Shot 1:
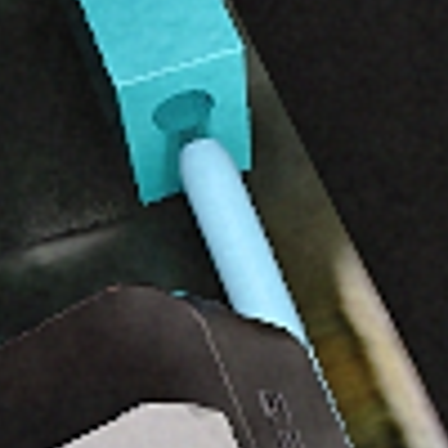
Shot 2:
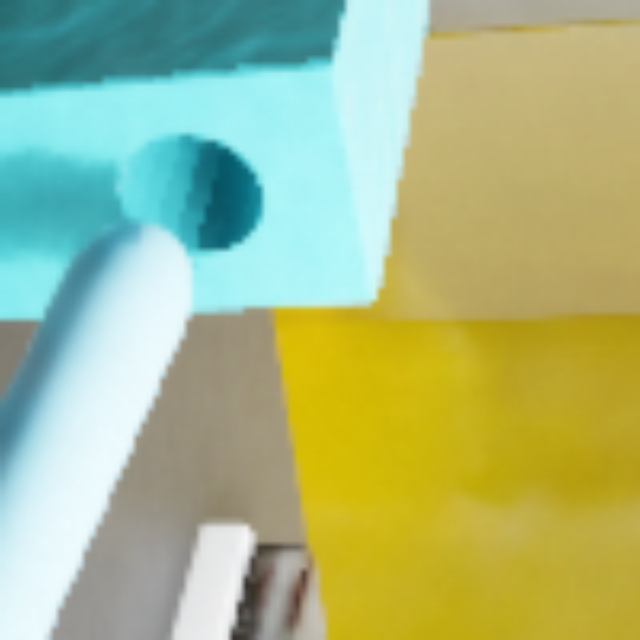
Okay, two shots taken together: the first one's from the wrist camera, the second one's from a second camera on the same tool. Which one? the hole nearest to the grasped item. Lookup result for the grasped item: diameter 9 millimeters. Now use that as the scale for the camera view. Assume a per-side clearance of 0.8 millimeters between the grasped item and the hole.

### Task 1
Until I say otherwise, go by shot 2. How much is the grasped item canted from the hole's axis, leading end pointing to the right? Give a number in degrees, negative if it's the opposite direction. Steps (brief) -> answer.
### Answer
Leading end at (142, 258)
20 mm back along its center line: (47, 461)
If it were straight, that would be at (82, 461)
The difference has a component of 33.2 px to the left
At about 15.65 px/mm, that's 33.2 / 15.65 = 2.1 mm
Its back end leans asin(2.1 / 20) = 6° that way, so its leading end points to the right
So: +6
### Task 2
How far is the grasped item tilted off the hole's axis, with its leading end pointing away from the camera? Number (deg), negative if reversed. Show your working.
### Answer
Leading end at (142, 258)
20 mm back along its center line: (47, 461)
If it were straight, that would be at (82, 461)
The difference has a component of 11.3 px further from the camera
At about 10.5 px/mm, that's 11.3 / 10.5 = 1.1 mm
Its back end leans asin(1.1 / 20) = 3° that way, so its leading end points nearer to the camera
So: -3
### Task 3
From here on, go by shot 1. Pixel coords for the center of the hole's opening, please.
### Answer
(183, 110)
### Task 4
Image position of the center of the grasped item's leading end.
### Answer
(198, 149)
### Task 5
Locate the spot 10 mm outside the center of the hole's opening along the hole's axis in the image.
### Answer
(204, 158)
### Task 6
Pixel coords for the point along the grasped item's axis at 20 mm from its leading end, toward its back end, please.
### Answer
(242, 256)
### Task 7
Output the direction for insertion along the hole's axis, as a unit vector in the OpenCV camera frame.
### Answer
[-0.41, -0.81, 0.42]
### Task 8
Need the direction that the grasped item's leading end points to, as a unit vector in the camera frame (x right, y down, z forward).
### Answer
[-0.40, -0.86, 0.31]
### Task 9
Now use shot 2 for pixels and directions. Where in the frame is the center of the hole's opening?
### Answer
(190, 195)
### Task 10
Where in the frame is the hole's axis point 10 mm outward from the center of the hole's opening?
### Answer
(164, 287)
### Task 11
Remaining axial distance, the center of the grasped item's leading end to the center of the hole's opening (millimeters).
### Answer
6.6 mm
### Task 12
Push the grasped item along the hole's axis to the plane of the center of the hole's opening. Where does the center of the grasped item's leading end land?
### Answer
(160, 198)
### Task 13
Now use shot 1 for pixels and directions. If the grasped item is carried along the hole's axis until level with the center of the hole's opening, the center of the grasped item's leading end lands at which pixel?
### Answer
(185, 118)
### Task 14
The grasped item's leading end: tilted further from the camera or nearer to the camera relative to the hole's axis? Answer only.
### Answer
Nearer
